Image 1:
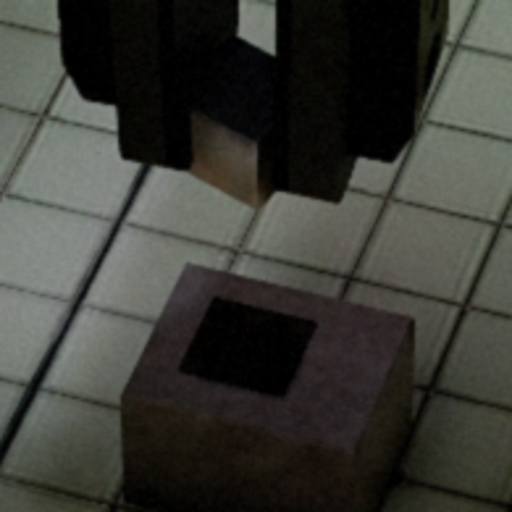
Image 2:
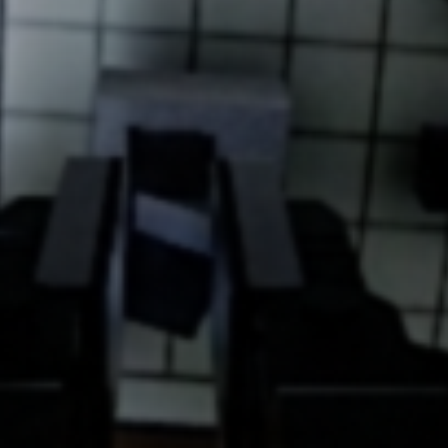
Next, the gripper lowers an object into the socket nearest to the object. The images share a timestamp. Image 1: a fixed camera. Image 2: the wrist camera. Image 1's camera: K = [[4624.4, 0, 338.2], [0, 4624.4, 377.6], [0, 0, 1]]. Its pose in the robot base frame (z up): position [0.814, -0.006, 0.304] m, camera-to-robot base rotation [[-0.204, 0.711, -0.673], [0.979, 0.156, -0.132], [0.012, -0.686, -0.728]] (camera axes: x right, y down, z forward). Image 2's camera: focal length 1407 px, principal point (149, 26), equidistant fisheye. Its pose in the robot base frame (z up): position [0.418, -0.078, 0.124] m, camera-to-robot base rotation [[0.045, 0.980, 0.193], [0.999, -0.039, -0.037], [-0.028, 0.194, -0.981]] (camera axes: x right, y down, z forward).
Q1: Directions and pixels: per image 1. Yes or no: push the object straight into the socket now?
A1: No. Swing the object's back end 5 degrees to the far side, pivoting on its leading end. Turn it 17 degrees counterclockwise, as seen from its back end. Then push it straight in.
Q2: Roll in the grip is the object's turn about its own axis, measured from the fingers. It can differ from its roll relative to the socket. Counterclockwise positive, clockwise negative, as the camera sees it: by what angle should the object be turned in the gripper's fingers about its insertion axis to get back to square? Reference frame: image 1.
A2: 20°
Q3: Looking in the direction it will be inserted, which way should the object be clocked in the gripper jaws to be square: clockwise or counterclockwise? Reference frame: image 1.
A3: Counterclockwise
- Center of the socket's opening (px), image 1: (248, 346)
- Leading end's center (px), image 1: (245, 155)
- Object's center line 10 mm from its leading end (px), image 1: (244, 91)
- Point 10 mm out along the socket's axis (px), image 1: (247, 282)
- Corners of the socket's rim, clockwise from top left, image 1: (213, 296), (318, 322), (283, 398), (176, 371)
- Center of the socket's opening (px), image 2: (169, 172)
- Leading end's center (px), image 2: (164, 246)
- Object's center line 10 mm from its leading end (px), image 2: (164, 284)
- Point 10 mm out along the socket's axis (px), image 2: (168, 194)
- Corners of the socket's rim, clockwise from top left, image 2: (127, 127), (217, 133), (210, 216), (122, 209)
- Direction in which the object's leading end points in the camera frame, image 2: [0.01, -0.28, 0.96]
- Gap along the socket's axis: 29.1 mm
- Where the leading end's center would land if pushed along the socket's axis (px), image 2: (168, 173)
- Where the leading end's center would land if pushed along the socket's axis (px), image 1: (246, 348)
